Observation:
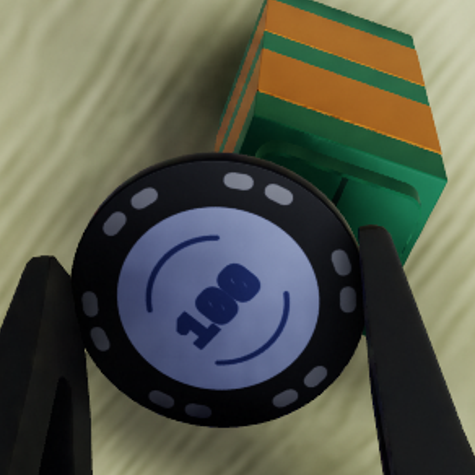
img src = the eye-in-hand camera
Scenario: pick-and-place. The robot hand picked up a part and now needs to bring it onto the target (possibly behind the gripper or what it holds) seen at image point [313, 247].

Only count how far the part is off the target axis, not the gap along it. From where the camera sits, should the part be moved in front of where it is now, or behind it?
behind
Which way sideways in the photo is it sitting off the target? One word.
left
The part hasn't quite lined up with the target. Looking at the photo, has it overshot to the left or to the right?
It has overshot to the left.
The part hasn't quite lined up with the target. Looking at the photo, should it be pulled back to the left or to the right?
It should be pulled back to the right.
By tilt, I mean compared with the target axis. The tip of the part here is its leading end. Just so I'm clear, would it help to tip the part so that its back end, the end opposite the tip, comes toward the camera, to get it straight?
No
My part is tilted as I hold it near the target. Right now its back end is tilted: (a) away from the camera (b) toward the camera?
b
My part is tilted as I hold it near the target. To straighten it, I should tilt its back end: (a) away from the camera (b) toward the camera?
a
